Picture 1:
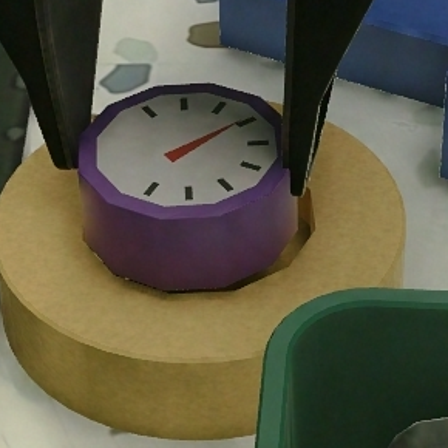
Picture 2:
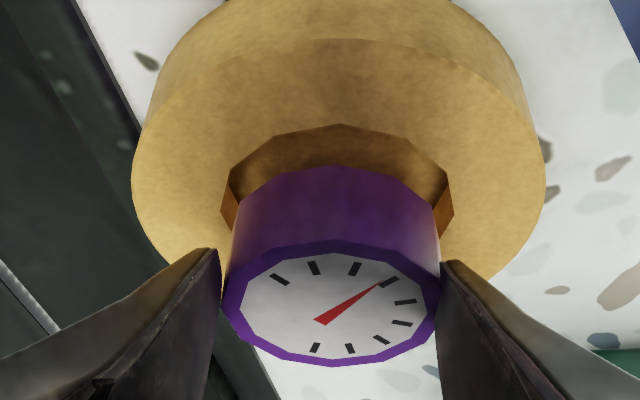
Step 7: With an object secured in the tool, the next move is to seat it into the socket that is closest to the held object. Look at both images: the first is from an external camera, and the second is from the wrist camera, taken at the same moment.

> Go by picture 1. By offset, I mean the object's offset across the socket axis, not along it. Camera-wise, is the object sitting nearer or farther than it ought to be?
nearer

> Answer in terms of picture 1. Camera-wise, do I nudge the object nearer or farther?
farther

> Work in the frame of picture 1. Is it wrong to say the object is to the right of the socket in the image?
Yes

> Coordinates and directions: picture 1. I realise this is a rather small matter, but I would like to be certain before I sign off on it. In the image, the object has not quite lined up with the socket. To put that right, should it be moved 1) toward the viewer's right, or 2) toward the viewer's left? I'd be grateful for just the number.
1
